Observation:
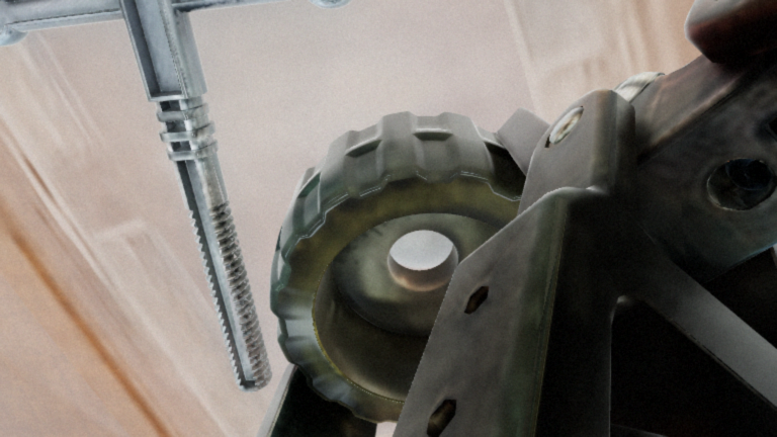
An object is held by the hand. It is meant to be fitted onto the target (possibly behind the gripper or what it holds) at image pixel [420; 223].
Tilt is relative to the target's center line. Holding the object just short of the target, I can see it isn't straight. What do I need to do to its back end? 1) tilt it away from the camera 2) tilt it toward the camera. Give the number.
2

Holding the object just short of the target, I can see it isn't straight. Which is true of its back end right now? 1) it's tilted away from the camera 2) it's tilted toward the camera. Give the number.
1

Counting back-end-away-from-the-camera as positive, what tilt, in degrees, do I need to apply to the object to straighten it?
-4 degrees

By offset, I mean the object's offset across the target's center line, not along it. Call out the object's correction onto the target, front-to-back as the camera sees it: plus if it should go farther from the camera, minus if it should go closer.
-3 mm

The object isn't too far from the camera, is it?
Yes, it is.

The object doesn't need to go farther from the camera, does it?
No, it doesn't.

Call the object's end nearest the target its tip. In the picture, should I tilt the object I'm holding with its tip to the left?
No

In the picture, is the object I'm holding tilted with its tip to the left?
Yes
